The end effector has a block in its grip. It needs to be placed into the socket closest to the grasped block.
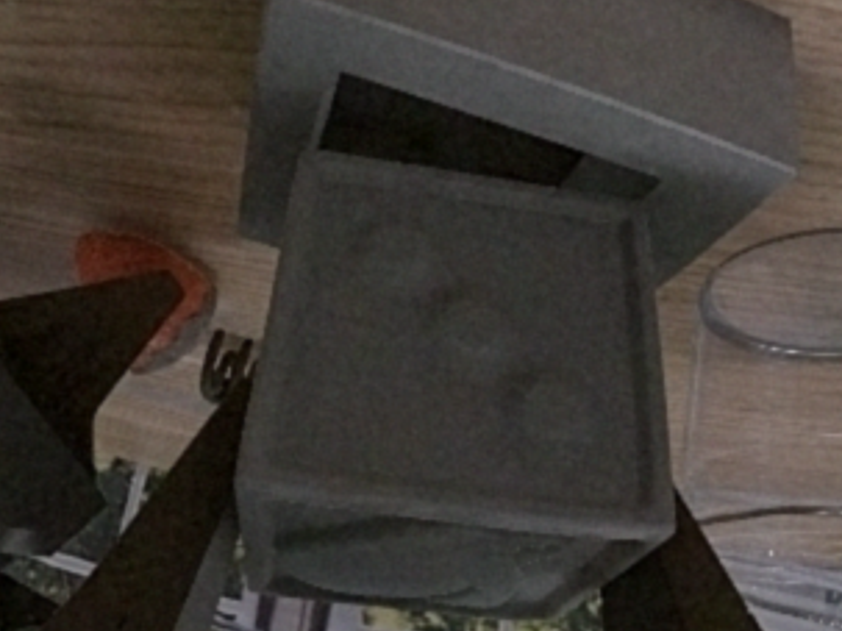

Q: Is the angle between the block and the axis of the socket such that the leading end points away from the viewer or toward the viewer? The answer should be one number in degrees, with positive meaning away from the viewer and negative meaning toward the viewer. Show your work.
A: If it were straight, the block would be seen about 64° from end-on
It's seen about 54° from end-on
Its back end leans 64 - 54 = 10° toward the viewer, so its leading end points away from the viewer
Answer: +10
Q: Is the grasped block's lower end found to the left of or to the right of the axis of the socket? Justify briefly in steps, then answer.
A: Leading end at (446, 272), socket at (453, 207)
Gap along the axis ≈ 12.1 mm
Pushed straight in, it lands at (459, 215)
Its miss has a component of 7.4 px to the right
Scale that way ≈ 5.47 px/mm
Offset = 7.4 / 5.47 = 1.4 mm
Answer: right
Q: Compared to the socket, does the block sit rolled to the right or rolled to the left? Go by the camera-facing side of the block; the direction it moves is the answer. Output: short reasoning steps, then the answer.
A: Across its leading end, its midline runs from (293, 249) to (593, 293)
Matched to the socket, that would run from (294, 239) to (587, 302)
So it's rolled about 6° to the left
Answer: left
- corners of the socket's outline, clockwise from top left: (329, 67), (663, 179), (540, 305), (289, 228)
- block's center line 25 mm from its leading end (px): (439, 398)
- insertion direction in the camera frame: [0.19, -0.84, 0.52]
